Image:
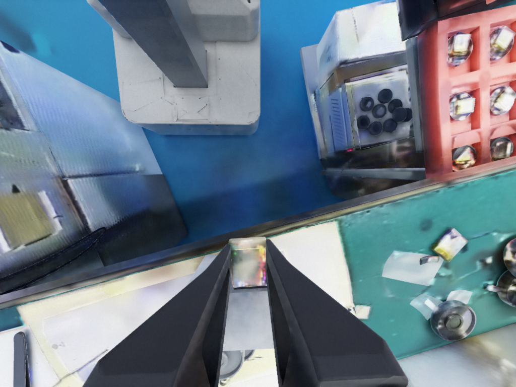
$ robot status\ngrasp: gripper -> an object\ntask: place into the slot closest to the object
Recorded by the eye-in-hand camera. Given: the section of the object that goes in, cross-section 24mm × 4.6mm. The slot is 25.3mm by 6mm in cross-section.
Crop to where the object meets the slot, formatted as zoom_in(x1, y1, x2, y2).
zoom_in(200, 220, 300, 320)
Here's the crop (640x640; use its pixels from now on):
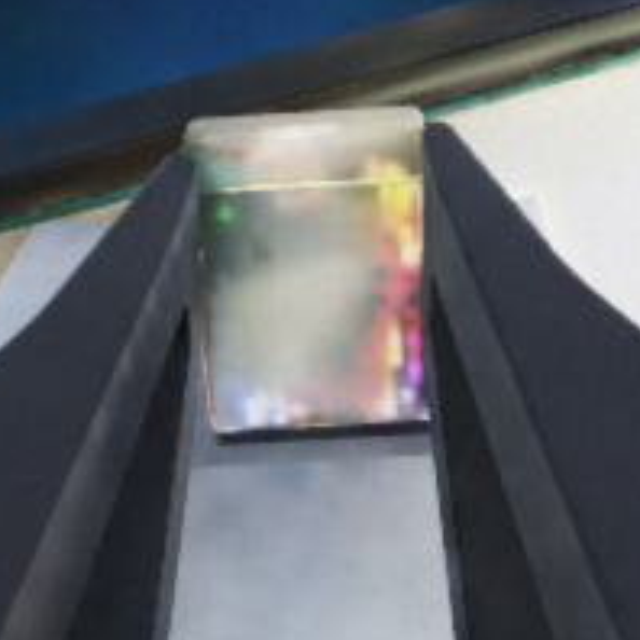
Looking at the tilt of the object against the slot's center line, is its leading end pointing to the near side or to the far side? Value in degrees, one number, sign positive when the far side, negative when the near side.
1
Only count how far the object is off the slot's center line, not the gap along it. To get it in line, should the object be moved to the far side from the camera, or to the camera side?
To the far side from the camera, 1.8 mm.
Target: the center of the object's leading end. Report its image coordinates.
(325, 414)
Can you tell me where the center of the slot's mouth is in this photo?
(326, 419)
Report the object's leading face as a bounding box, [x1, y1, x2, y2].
[209, 393, 439, 437]
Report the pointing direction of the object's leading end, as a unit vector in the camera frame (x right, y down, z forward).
[0.06, 0.99, 0.16]
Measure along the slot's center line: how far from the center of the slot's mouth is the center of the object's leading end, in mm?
1.9 mm
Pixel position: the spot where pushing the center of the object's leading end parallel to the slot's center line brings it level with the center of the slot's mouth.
(326, 431)
